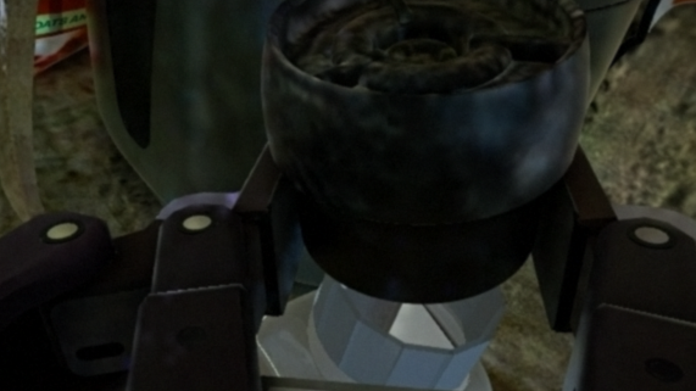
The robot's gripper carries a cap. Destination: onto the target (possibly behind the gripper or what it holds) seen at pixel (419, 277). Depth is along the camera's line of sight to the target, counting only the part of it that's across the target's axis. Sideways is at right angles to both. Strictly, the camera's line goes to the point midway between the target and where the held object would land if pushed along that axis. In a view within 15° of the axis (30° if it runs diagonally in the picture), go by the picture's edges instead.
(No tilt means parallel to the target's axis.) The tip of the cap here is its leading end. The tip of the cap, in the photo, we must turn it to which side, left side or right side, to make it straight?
left
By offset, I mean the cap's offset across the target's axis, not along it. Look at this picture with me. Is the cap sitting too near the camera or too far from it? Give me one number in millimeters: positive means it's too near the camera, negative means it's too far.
+4 mm
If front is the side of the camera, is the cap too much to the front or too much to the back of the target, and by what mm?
Too much to the front, 4 mm.
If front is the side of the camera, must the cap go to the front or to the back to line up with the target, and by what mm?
To the back, 4 mm.
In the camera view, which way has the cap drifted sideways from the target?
To the left
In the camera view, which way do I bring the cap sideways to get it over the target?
To the right
